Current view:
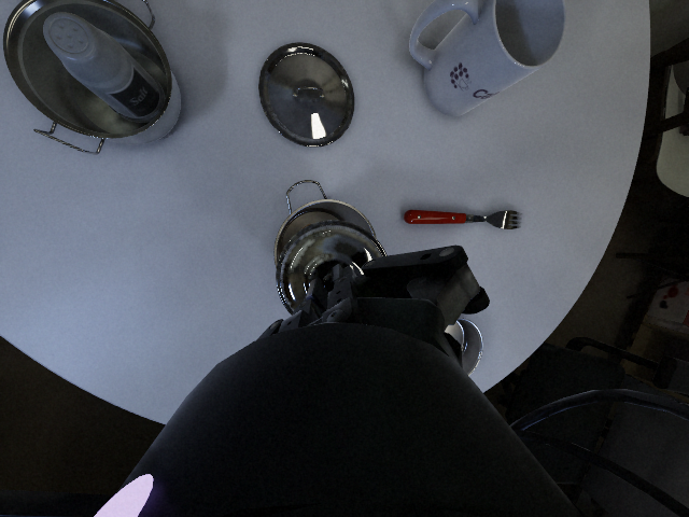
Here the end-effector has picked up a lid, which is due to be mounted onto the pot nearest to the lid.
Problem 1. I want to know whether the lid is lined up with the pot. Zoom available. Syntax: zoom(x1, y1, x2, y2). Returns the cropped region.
zoom(190, 160, 470, 440)
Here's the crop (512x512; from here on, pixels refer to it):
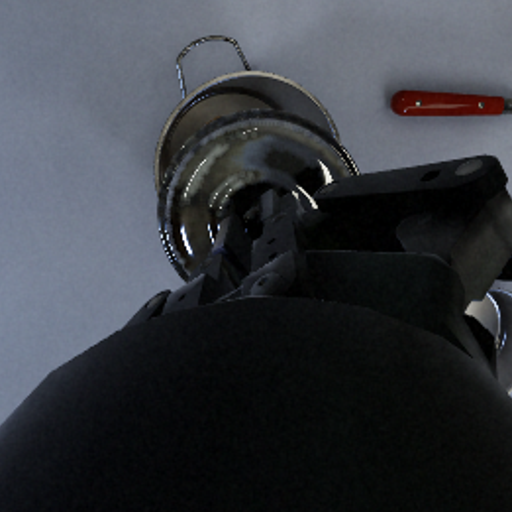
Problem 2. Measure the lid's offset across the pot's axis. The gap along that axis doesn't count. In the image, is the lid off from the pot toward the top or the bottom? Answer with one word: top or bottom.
bottom
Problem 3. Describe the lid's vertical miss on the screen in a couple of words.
Too far down
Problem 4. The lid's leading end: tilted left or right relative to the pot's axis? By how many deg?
Right, 16 degrees
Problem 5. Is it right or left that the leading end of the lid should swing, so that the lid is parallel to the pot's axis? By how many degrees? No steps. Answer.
Left, 16 degrees
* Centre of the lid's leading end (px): [262, 215]
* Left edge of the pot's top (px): [152, 173]
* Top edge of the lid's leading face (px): [262, 108]
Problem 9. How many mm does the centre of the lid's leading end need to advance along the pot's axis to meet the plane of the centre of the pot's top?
Can't tell exactly from nearly end-on: about 14 to 36 mm. A side view would settle it.
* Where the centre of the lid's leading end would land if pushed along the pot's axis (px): [254, 207]
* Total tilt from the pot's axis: 16 degrees
